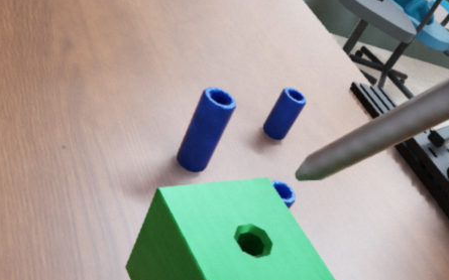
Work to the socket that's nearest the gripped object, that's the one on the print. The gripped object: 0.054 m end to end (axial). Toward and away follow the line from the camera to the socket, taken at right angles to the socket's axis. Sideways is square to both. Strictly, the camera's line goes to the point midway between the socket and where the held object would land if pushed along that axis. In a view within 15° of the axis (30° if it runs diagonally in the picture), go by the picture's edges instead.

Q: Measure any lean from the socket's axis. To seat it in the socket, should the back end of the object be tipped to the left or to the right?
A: left
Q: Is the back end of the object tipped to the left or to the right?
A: right
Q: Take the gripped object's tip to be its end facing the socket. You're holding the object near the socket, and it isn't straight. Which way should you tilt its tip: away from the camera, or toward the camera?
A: toward
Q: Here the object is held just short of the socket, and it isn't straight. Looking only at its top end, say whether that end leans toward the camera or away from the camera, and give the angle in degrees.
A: Toward the camera, 10.4°
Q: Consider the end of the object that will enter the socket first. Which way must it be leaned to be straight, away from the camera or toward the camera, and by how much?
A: Toward the camera, 10.4°
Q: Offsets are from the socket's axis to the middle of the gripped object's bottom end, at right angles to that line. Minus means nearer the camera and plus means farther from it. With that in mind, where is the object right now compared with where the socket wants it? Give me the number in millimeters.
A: -1.6 mm
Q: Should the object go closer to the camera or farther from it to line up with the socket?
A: Farther
